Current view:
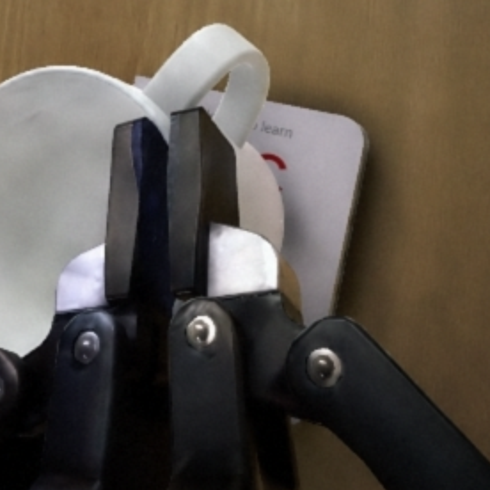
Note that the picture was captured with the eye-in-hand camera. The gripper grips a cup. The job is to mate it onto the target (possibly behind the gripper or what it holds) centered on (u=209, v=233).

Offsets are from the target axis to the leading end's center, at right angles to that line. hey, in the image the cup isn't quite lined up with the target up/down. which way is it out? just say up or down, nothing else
up
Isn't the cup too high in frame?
Yes
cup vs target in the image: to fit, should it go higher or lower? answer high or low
low
